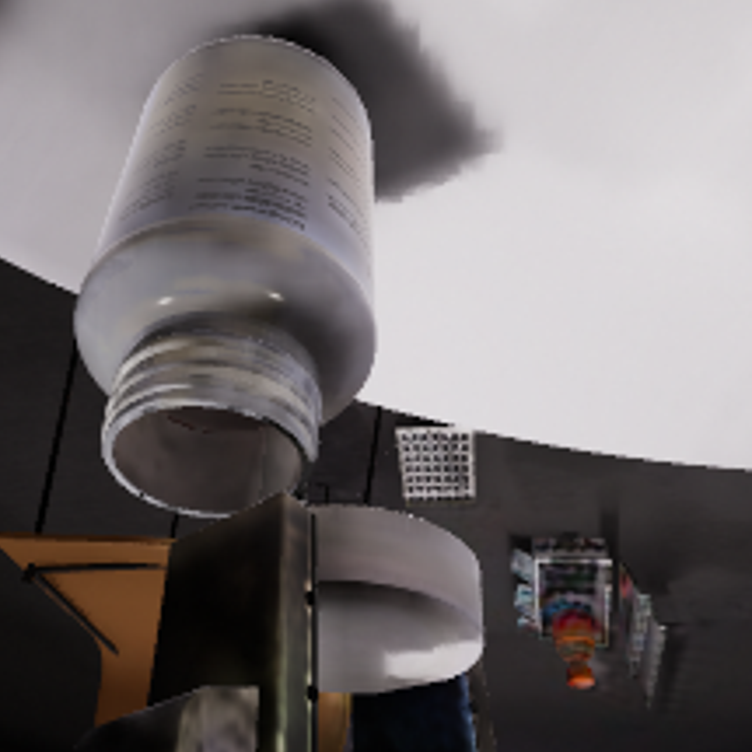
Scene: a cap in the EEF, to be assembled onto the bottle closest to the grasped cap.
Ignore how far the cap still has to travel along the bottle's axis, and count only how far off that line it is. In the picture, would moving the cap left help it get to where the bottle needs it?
Yes
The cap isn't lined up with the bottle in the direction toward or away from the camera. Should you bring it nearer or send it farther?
Nearer
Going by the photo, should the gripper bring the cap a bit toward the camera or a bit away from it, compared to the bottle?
A bit toward the camera, 1.8 mm.
